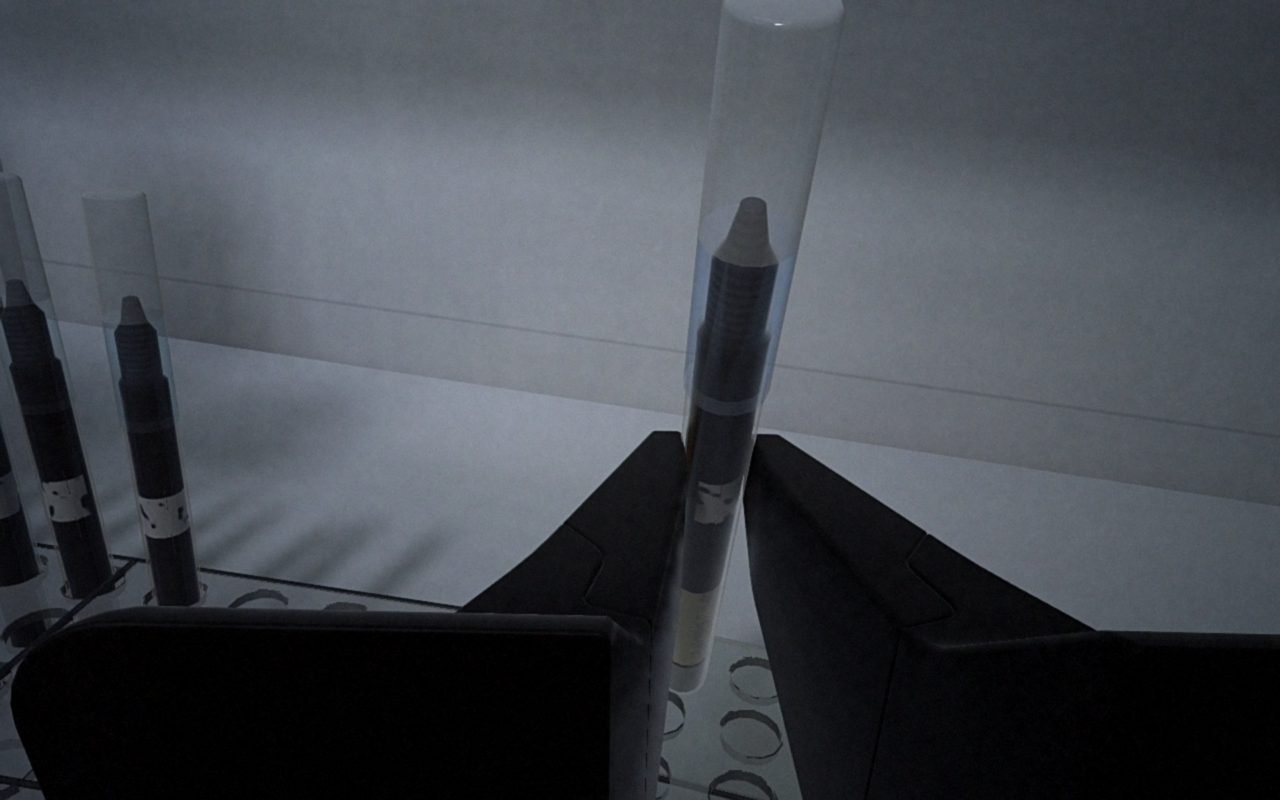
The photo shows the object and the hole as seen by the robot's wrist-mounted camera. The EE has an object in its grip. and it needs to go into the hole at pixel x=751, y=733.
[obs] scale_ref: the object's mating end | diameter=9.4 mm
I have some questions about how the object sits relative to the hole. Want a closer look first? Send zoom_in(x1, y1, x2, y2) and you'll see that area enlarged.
zoom_in(480, 410, 870, 800)
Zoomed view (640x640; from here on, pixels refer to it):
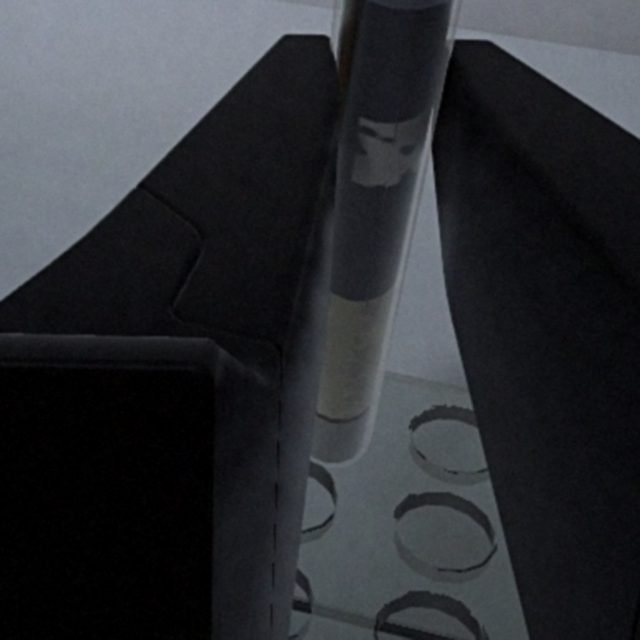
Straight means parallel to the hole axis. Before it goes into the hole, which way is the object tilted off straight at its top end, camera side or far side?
Camera side
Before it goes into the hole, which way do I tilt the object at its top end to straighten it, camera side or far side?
Far side
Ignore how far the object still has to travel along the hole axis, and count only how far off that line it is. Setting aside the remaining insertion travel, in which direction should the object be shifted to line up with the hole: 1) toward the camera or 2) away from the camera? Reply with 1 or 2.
1
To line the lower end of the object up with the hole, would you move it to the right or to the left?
Right
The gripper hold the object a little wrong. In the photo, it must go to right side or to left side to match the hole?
Right side
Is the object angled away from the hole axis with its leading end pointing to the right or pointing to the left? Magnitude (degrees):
Left, 2°
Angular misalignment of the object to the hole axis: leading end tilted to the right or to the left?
Left
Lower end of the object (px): [332, 429]
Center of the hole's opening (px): [444, 530]
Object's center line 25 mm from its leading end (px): [346, 336]
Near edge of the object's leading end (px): [324, 467]
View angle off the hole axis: 45°
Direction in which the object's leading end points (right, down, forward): [-0.02, 0.66, 0.75]
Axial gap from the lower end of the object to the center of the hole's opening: 0.005 m
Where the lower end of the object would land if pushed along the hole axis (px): [328, 463]
